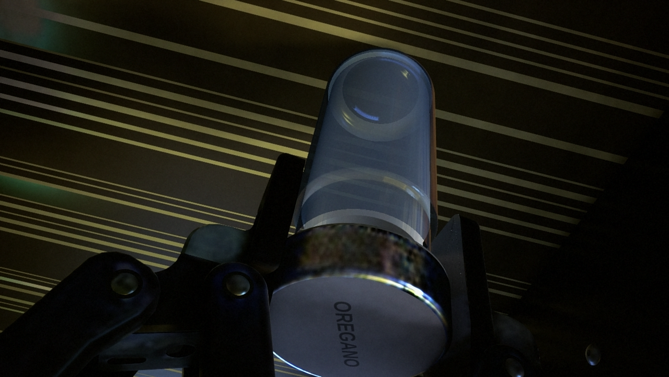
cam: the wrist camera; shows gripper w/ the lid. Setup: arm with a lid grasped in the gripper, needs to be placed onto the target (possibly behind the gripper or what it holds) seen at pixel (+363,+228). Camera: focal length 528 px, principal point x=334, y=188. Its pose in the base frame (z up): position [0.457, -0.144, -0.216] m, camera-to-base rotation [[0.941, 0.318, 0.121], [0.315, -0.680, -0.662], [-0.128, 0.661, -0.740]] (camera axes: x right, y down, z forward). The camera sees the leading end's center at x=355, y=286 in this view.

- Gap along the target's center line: 30.4 mm

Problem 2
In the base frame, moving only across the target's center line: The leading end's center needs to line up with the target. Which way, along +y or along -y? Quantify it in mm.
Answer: 11.0 mm -y
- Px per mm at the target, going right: 3.4

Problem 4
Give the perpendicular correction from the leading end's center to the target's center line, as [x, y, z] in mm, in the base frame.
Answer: [3.4, -11.0, 0.0]

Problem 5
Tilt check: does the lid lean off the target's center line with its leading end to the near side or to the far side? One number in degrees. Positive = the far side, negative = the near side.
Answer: -1
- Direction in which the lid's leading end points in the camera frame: [0.12, -0.67, 0.73]
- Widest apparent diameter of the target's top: 142 px
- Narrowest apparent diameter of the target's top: 98 px
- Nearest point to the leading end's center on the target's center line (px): x=353, y=314

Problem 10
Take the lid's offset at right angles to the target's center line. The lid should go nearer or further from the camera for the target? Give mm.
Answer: Further, 11.5 mm.

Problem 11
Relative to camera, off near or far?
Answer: Near

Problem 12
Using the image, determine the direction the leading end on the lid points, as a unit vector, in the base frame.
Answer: [-0.01, 0.01, -1.00]

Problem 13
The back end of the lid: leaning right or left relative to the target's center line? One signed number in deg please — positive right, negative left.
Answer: 0
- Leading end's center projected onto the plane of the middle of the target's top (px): x=366, y=200
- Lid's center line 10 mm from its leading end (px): x=351, y=322
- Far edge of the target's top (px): x=358, y=274
